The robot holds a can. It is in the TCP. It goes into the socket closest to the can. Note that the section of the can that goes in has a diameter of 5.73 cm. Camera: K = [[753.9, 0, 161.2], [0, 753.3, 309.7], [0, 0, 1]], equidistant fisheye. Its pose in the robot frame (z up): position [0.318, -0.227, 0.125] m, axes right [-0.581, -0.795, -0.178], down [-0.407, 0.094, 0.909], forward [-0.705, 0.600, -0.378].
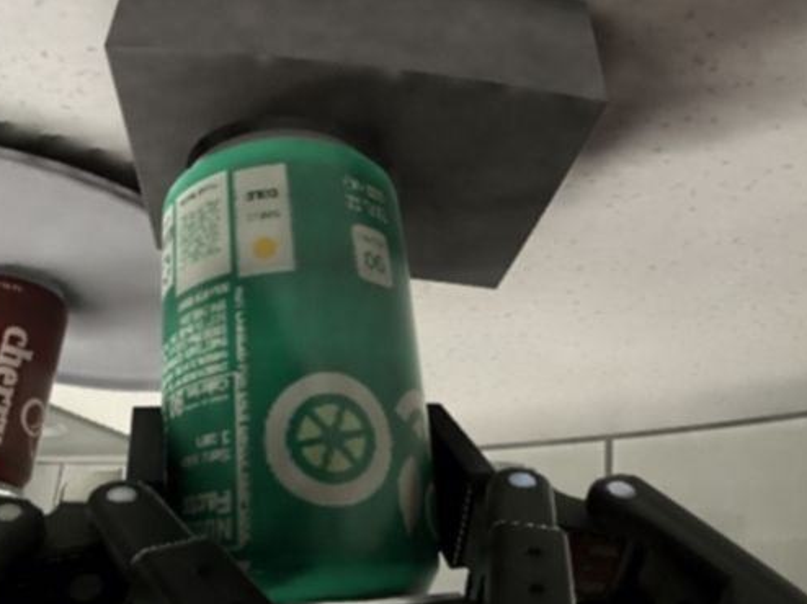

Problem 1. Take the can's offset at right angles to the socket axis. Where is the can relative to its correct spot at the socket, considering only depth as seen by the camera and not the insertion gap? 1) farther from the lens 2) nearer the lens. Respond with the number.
2
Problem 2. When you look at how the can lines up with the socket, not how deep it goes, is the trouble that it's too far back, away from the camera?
No
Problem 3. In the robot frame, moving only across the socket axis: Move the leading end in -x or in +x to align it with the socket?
-x
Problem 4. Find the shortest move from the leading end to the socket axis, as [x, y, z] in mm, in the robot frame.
[-12.7, 3.5, 0.0]
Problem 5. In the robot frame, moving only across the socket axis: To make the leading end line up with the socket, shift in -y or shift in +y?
+y
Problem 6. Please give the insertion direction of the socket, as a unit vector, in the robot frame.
[0.00, 0.00, -1.00]
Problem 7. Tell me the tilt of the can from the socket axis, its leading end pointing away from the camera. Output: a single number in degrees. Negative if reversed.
1.0
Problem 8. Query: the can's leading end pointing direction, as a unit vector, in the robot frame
[0.07, 0.15, -0.99]
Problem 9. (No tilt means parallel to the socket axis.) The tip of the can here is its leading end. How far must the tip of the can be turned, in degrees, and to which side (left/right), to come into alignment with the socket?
9.8 degrees, right
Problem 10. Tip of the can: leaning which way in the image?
Left
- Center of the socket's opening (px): [292, 183]
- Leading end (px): [278, 184]
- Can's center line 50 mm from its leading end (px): [291, 373]
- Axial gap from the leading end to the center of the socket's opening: 9.0 mm
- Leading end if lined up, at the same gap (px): [289, 211]
